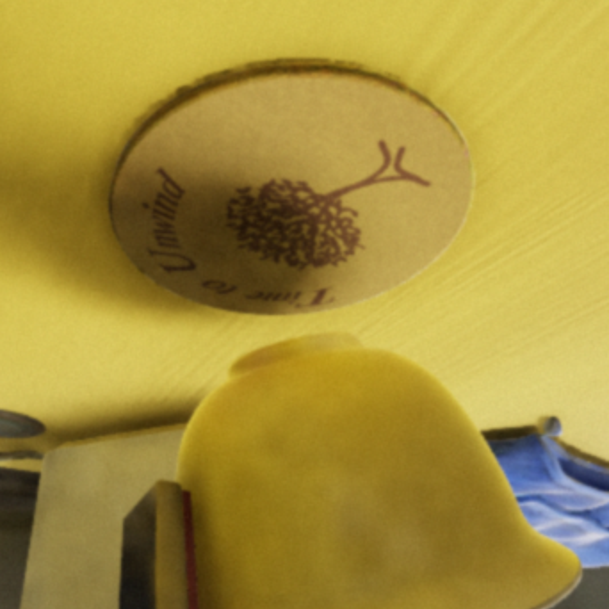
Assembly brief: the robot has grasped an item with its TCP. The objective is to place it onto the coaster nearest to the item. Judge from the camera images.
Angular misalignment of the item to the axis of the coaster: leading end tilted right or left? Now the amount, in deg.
Left, 11°
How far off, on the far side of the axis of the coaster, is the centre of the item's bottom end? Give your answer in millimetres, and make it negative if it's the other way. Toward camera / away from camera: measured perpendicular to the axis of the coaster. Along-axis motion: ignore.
+3.9
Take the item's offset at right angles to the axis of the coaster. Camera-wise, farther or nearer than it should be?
Farther
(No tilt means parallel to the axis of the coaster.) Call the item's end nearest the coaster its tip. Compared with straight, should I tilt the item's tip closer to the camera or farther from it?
Farther from the camera.
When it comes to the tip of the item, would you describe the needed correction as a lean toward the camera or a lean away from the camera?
Away
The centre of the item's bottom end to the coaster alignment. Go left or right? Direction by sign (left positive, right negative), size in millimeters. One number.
+0.3
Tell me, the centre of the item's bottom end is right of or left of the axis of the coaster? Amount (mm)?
Right, 0.3 mm
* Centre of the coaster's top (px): (284,230)
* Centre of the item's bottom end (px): (291,352)
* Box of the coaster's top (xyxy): [109, 73, 475, 316]
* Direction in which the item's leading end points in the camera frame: [-0.21, -0.94, 0.27]
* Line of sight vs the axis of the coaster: 51°
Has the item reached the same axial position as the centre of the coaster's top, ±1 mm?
No
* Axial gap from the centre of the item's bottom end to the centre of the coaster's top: 36.1 mm
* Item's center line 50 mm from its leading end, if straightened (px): (302,569)
